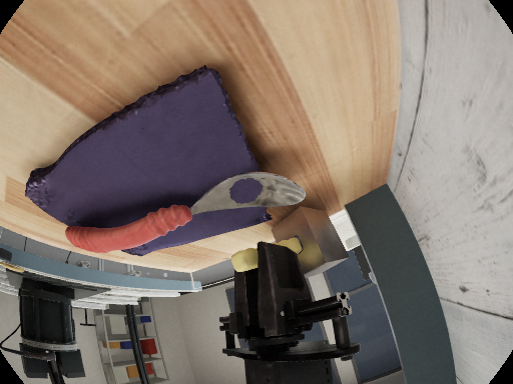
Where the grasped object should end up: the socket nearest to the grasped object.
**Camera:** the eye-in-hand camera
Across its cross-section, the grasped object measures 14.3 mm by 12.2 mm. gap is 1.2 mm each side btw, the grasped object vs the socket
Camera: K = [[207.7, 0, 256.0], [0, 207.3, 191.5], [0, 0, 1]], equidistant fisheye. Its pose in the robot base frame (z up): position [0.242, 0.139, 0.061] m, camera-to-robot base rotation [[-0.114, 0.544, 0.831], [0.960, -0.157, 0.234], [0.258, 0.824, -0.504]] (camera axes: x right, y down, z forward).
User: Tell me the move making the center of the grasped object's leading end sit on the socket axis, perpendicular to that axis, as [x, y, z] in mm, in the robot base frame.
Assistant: [1.9, -1.2, -0.8]

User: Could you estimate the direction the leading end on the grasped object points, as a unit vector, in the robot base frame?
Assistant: [0.51, 0.85, -0.13]

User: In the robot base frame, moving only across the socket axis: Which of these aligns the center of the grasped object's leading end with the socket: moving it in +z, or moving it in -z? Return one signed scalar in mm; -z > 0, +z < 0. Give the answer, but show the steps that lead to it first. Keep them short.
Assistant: Move down in the image ≈ 0.0 mm, along [0.30, -0.19, 0.93]
Move away from the camera ≈ 2.4 mm, along [0.78, -0.51, -0.36]
z: 0.0 × 0.93 + 2.4 × -0.36 = -0.9 mm
Final answer: 0.9

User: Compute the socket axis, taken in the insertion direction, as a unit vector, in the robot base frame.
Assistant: [0.55, 0.84, 0.00]

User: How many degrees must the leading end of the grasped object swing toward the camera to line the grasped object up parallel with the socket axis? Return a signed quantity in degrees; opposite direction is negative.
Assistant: 1

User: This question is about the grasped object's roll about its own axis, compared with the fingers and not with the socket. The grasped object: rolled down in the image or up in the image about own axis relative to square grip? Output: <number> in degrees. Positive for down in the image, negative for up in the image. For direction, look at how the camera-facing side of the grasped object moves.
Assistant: -4

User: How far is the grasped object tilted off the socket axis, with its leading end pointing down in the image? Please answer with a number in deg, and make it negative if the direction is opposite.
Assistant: -8

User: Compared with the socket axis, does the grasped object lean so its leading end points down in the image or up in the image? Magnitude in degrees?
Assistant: Up, 8 degrees

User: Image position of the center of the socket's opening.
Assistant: [293, 247]

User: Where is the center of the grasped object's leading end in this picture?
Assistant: [294, 247]

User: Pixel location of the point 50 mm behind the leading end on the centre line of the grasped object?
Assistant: [243, 260]

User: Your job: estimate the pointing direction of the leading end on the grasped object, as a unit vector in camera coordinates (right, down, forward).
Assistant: [0.72, 0.04, 0.69]

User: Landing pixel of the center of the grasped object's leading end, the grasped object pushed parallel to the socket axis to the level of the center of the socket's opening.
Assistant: [295, 246]

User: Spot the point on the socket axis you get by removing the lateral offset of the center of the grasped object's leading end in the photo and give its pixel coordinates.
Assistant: [291, 247]
